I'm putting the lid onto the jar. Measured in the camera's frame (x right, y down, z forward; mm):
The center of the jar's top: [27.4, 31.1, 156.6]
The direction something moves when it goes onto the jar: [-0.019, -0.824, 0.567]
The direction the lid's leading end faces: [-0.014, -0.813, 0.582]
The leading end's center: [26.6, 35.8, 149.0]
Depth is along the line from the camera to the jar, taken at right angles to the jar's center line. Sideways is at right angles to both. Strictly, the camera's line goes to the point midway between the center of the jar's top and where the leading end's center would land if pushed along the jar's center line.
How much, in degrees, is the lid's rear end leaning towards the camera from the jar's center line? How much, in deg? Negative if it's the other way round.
+1

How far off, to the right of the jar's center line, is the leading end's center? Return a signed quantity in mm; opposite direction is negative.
-0.2

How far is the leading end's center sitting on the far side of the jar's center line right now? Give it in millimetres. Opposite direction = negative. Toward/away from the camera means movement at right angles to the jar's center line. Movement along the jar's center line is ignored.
-3.7
